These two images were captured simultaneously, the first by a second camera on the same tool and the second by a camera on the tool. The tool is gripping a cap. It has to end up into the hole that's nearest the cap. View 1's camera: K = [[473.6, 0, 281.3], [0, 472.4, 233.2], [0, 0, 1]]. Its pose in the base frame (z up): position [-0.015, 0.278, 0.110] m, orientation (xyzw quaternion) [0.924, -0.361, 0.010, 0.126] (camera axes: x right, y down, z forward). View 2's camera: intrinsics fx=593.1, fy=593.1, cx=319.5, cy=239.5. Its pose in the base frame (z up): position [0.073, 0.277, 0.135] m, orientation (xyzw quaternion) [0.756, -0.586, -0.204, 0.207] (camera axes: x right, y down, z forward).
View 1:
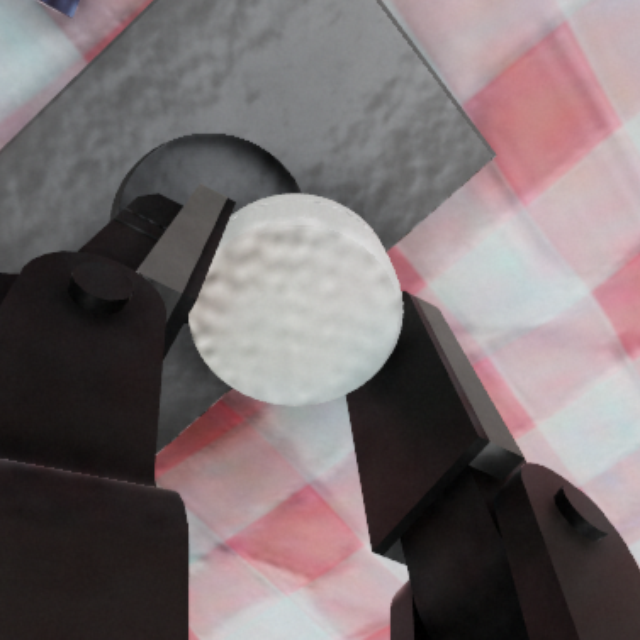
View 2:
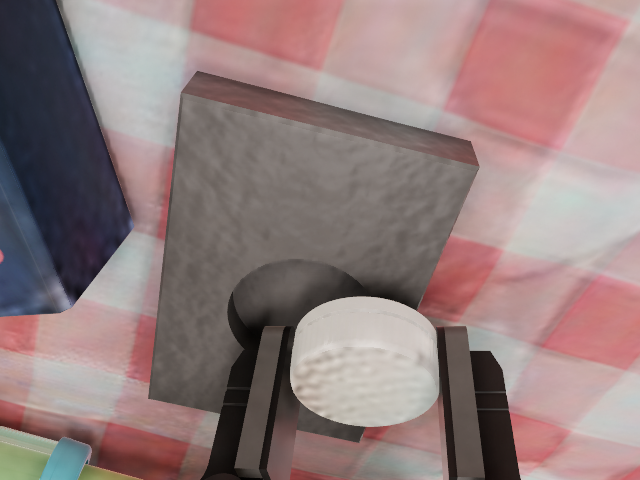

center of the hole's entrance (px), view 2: [301, 320]

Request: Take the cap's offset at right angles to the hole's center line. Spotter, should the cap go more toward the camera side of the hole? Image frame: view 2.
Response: No
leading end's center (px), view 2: [366, 343]

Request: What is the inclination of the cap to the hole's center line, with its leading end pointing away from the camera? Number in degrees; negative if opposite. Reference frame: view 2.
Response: -10
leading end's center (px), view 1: [294, 284]
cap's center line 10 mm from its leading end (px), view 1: [295, 311]
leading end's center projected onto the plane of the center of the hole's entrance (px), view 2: [366, 316]
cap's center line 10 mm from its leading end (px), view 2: [364, 377]
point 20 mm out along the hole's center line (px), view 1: [207, 262]
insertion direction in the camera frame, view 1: [-0.11, -0.23, 0.97]
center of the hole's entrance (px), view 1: [211, 234]
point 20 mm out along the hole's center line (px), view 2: [293, 375]
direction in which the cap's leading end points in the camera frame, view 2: [0.09, -0.68, 0.72]
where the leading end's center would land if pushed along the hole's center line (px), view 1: [287, 268]
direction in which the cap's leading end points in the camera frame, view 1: [0.01, -0.34, 0.94]
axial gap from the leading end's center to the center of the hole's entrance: 10.3 mm
